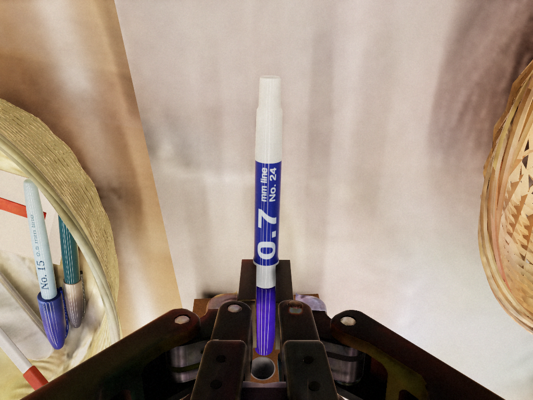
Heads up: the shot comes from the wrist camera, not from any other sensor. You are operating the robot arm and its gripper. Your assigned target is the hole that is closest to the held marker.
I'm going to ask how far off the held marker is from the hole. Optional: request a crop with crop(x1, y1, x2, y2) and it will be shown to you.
crop(190, 250, 340, 400)
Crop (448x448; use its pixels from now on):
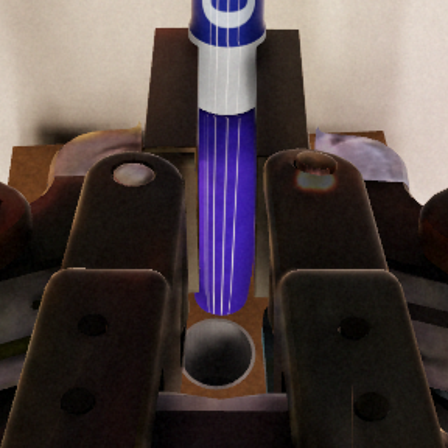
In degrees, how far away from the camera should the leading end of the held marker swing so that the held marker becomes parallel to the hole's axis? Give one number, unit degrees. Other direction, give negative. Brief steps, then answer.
If it were straight, the held marker would be seen about 37° from end-on
It's seen about 43° from end-on
Its tail end leans 43 - 37 = 6° away from the camera, so its leading end points toward the camera
=> +6
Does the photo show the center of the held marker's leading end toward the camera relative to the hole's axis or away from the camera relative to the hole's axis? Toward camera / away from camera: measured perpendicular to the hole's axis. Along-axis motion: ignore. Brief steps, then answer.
Leading end at [221, 293], hole at [216, 352]
Gap along the axis ≈ 15.5 mm
Pushed straight in, it lands at [220, 348]
Its miss has a component of 4.1 px away from the camera
Scale that way ≈ 4.94 px/mm
Offset = 4.1 / 4.94 = 0.8 mm
=> away
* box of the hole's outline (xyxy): [180, 321, 251, 385]
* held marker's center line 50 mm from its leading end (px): [226, 58]
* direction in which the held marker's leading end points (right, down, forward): [-0.02, 0.91, 0.42]
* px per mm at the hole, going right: 5.5
